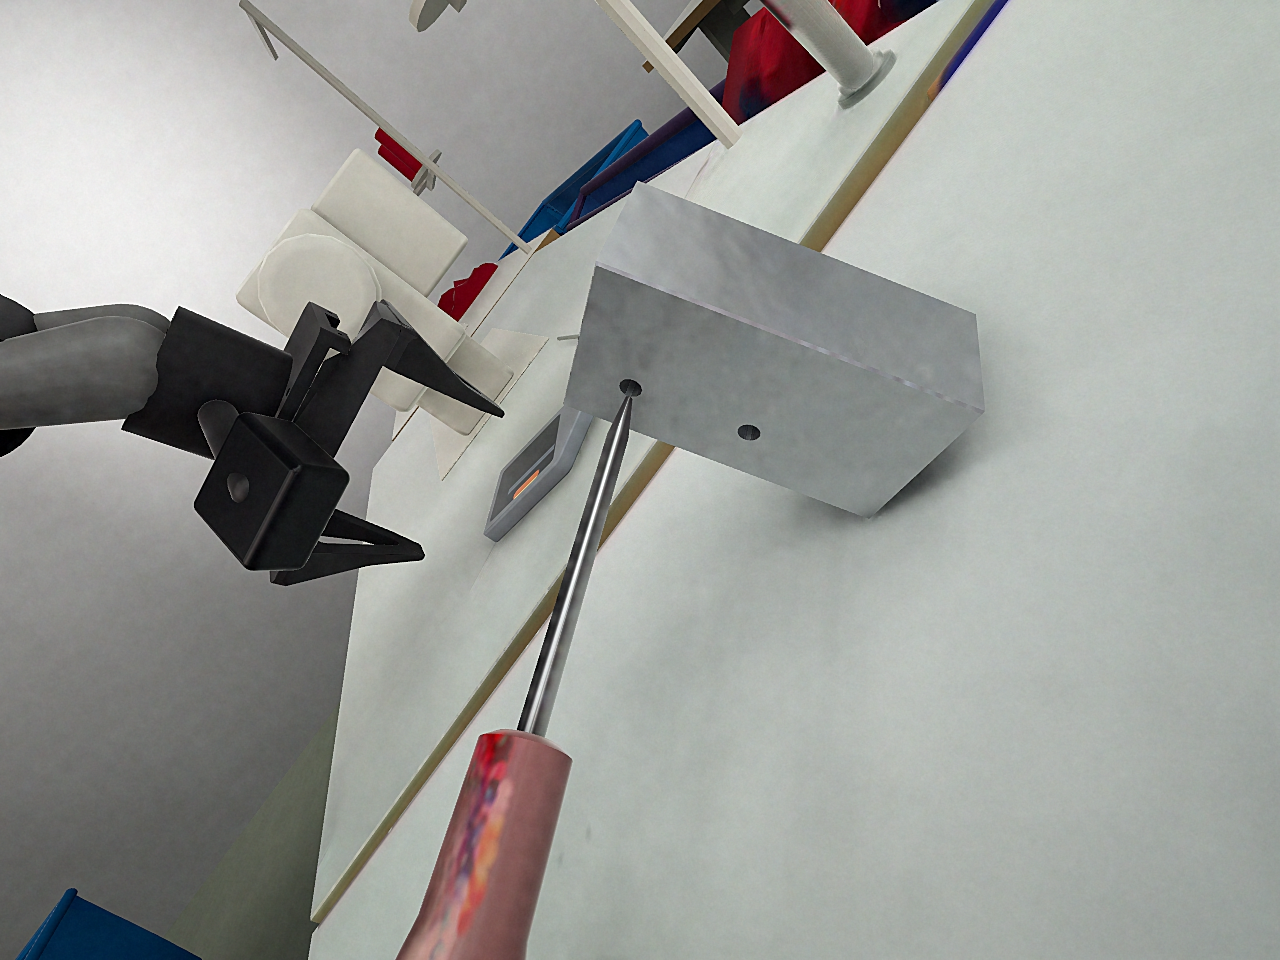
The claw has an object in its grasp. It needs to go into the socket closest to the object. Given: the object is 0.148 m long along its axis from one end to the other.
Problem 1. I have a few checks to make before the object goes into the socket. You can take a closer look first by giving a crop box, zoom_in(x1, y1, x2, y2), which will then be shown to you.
zoom_in(550, 320, 730, 500)
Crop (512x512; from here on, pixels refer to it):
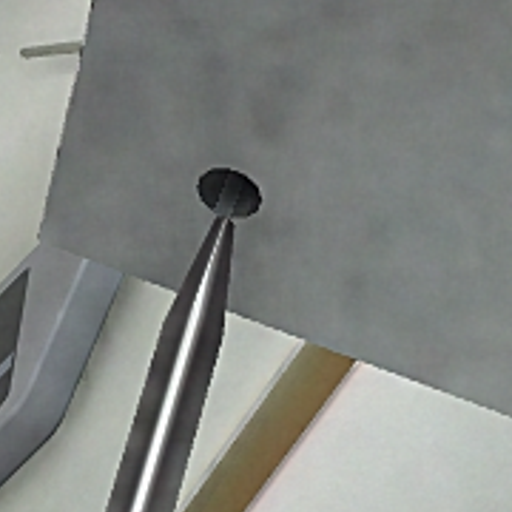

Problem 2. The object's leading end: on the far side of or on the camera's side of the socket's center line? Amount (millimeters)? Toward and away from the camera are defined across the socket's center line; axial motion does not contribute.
far side, 0.4 mm

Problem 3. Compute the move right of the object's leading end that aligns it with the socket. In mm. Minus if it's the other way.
-0.5

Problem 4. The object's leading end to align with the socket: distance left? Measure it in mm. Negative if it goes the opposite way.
0.5
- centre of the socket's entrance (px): (229, 193)
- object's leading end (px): (223, 224)
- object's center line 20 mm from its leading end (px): (165, 422)
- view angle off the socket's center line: 46.4 deg
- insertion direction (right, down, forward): [0.25, -0.77, 0.59]
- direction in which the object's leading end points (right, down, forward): [0.20, -0.79, 0.57]
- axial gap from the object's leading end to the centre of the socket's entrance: 3.1 mm
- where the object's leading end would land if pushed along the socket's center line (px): (233, 198)
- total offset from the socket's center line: 0.6 mm
